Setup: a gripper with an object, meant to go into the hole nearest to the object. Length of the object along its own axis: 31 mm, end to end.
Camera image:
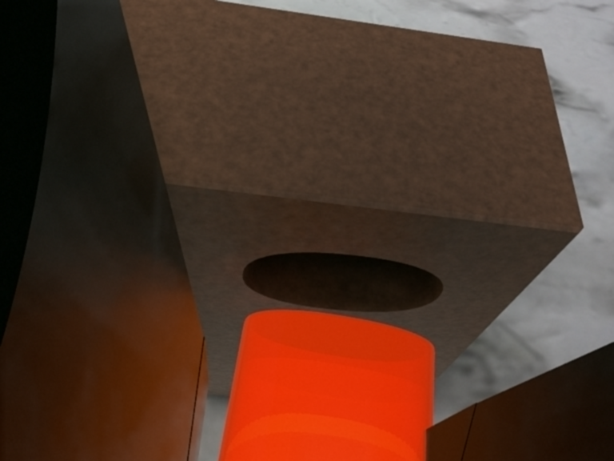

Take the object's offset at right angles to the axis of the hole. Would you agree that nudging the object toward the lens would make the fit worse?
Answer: No
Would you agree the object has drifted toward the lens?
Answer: No
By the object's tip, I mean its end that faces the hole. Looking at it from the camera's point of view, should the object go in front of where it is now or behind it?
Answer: front
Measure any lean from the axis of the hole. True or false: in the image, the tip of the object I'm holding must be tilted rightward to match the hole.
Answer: False
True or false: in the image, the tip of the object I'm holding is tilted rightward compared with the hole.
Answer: True
